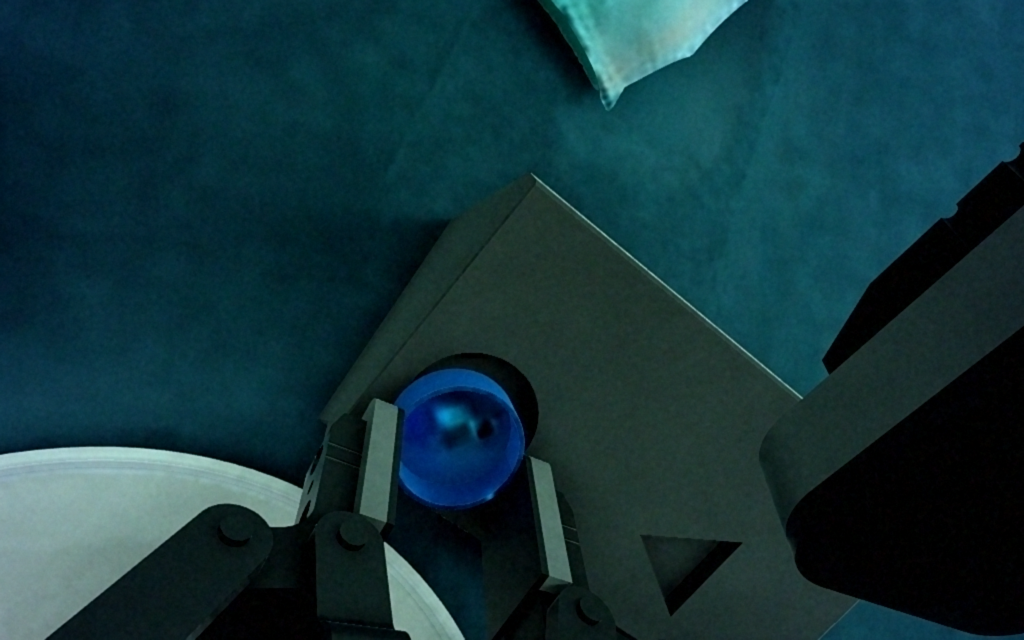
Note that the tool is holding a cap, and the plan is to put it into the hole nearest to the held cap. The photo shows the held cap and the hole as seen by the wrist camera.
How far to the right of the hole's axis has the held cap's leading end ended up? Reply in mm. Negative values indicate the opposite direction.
-4
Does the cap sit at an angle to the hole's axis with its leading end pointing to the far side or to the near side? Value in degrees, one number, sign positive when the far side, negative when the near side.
1.2
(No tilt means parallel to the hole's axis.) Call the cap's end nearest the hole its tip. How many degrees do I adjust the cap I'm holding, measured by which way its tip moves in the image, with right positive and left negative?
4.8°
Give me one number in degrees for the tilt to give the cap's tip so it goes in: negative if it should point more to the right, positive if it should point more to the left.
-4.8°
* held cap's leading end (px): (451, 428)
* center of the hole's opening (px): (469, 417)
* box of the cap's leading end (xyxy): [386, 368, 515, 486]
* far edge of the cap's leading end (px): (459, 485)
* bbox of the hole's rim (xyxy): [399, 352, 538, 479]
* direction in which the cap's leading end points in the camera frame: [-0.20, -0.29, 0.94]
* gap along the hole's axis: 3 mm
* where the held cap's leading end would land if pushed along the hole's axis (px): (451, 423)
